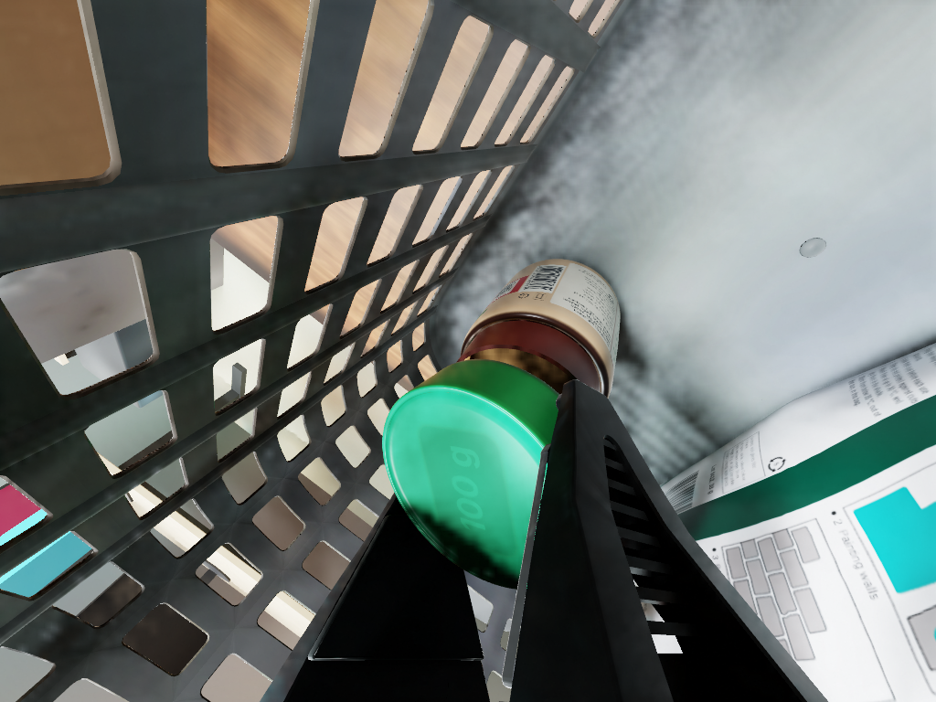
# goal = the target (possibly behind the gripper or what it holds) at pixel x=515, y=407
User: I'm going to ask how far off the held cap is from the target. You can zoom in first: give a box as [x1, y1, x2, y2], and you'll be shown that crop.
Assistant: [340, 280, 690, 630]
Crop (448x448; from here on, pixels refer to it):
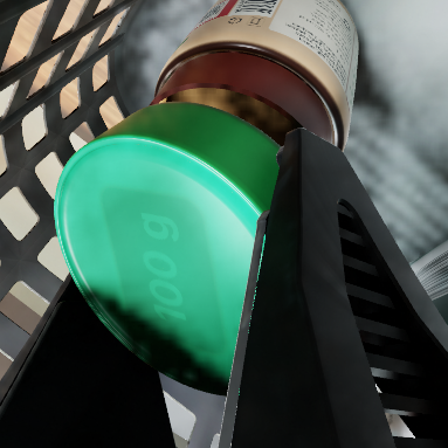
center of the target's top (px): (224, 163)
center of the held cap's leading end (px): (200, 223)
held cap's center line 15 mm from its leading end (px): (170, 258)
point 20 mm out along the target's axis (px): (203, 211)
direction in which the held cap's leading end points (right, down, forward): [0.53, -0.31, 0.79]
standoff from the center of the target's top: 25.8 mm
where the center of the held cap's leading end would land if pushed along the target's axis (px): (229, 159)
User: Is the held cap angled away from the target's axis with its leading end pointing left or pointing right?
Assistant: right
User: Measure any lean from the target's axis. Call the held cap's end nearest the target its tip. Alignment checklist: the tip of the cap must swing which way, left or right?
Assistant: left
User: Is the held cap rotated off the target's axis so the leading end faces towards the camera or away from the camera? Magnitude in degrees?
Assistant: away, 10.0°
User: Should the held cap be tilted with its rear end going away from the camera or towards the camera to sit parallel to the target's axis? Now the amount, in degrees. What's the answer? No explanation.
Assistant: away, 10.0°
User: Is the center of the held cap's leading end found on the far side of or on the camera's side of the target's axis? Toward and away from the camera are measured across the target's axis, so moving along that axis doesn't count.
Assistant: camera's side
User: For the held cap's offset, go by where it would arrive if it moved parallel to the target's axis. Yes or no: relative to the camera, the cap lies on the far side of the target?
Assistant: No
